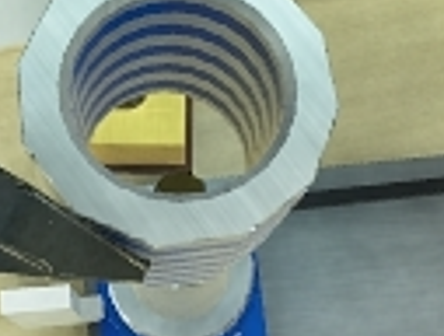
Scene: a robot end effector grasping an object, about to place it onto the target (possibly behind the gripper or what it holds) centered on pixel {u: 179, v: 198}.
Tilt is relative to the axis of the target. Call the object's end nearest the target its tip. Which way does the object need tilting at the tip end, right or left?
Right

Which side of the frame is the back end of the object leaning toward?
Right

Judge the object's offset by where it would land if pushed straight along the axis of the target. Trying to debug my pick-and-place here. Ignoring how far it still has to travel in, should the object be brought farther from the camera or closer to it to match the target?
Closer

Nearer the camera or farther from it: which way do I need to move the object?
Nearer the camera.

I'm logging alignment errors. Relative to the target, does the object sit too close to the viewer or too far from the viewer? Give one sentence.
It sits too far from the viewer.

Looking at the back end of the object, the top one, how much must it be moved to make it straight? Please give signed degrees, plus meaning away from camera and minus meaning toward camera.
+3°

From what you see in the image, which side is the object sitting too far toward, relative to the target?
The left

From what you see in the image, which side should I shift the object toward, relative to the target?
The right

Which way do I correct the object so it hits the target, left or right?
right
